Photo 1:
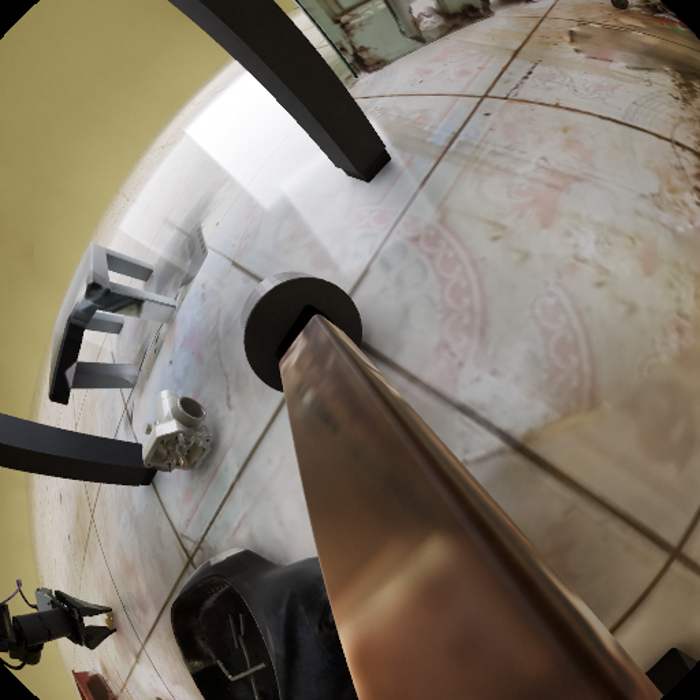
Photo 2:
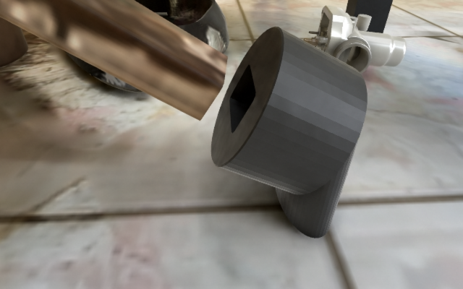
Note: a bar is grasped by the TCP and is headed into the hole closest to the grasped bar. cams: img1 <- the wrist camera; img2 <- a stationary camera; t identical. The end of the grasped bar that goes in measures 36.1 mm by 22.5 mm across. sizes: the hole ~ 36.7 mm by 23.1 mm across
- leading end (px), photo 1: (312, 349)
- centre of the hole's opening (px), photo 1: (305, 339)
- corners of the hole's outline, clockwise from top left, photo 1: (307, 302), (338, 323), (304, 373), (272, 356)
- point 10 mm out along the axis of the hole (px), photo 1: (310, 344)
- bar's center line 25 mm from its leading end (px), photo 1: (320, 366)
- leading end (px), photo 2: (214, 87)
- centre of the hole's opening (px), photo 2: (241, 97)
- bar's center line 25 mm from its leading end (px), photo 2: (167, 59)
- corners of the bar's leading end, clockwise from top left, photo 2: (228, 54), (224, 86), (198, 123), (207, 87)
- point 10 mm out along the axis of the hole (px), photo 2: (222, 88)
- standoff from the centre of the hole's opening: 14 mm
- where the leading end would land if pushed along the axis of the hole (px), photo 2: (239, 98)
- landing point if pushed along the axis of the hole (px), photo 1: (306, 342)
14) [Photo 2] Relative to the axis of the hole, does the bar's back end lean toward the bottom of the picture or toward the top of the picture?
up
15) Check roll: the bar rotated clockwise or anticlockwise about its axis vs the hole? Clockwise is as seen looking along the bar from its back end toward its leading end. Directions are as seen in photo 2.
clockwise
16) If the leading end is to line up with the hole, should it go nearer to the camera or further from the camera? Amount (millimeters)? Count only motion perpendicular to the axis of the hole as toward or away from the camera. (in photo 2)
2 mm nearer
